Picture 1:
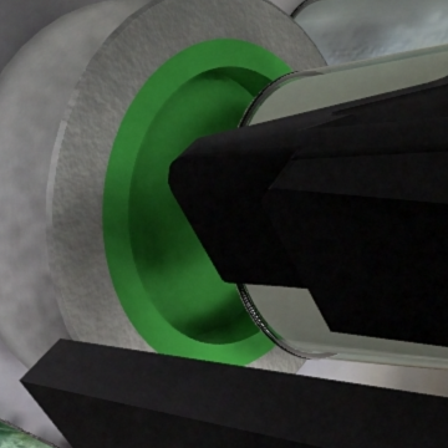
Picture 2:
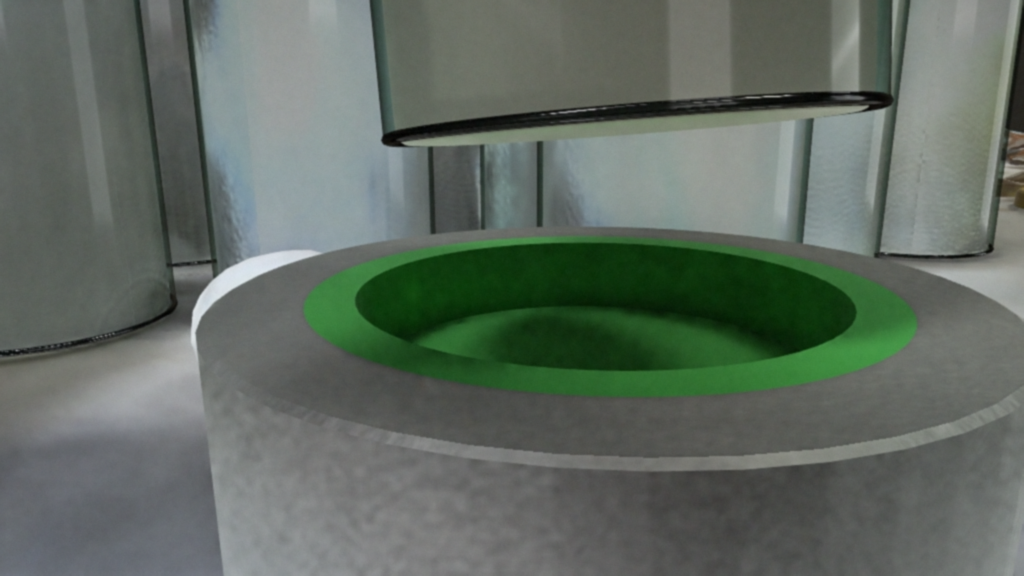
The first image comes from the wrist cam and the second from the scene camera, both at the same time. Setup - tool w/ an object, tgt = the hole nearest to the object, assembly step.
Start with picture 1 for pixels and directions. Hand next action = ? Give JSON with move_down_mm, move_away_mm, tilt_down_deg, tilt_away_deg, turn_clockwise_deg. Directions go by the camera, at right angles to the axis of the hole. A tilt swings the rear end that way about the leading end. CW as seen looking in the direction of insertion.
{"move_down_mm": -0.6, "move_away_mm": -4.8, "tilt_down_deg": 6, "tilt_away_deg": 0, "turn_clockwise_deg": 0}
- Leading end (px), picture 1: [320, 213]
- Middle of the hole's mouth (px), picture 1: [238, 205]
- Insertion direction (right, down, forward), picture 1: [-0.80, -0.03, 0.60]
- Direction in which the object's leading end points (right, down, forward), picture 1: [-0.81, 0.07, 0.58]
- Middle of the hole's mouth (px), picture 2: [596, 286]
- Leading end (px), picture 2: [623, 130]
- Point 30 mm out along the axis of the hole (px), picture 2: [601, 81]
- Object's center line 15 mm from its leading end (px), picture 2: [619, 24]
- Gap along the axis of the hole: 23.1 mm
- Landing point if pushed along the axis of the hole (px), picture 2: [619, 282]
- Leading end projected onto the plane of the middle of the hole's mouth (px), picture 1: [250, 208]

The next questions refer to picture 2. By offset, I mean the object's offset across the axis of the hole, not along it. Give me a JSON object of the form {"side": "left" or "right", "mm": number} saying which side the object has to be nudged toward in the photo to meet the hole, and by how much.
{"side": "left", "mm": 3.5}

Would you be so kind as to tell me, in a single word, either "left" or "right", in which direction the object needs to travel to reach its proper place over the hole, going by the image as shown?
left
